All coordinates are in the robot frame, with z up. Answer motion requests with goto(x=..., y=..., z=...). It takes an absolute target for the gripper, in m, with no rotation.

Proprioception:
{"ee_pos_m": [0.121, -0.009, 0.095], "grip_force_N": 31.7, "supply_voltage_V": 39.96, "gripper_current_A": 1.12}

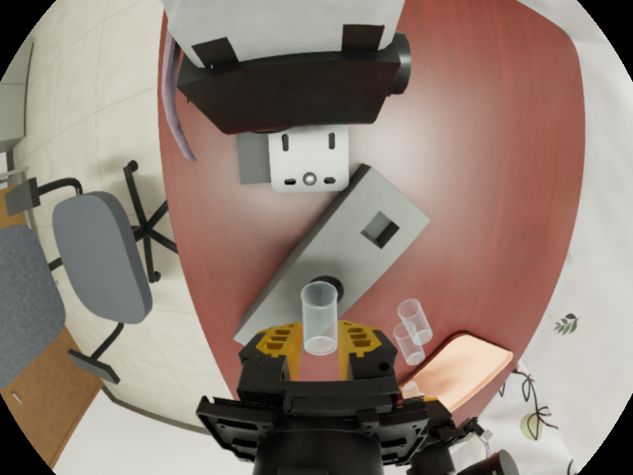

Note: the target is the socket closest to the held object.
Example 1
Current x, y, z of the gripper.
[0.121, -0.009, 0.095]
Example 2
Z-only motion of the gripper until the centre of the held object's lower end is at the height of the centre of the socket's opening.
goto(x=0.121, y=-0.009, z=0.081)
